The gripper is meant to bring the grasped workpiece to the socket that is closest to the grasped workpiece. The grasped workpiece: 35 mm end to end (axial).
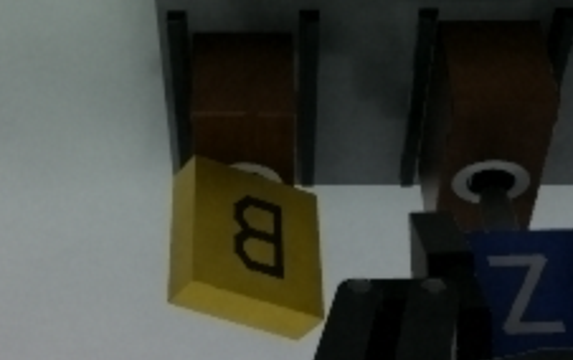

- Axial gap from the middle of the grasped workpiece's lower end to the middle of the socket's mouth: 1 mm

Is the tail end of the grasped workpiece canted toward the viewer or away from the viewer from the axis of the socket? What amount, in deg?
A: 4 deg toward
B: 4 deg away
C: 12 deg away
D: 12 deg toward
A

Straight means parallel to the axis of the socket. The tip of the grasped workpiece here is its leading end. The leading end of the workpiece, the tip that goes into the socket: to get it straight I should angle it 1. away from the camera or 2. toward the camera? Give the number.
2

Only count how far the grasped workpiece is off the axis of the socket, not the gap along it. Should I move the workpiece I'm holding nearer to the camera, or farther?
I should move it nearer.

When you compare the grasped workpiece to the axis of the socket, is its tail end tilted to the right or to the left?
Right

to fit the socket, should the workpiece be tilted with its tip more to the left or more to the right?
right
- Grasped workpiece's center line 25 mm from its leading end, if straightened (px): (518, 326)
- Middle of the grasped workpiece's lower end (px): (492, 191)
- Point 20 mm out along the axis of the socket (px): (511, 287)
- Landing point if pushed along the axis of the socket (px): (491, 188)
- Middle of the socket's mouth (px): (490, 182)
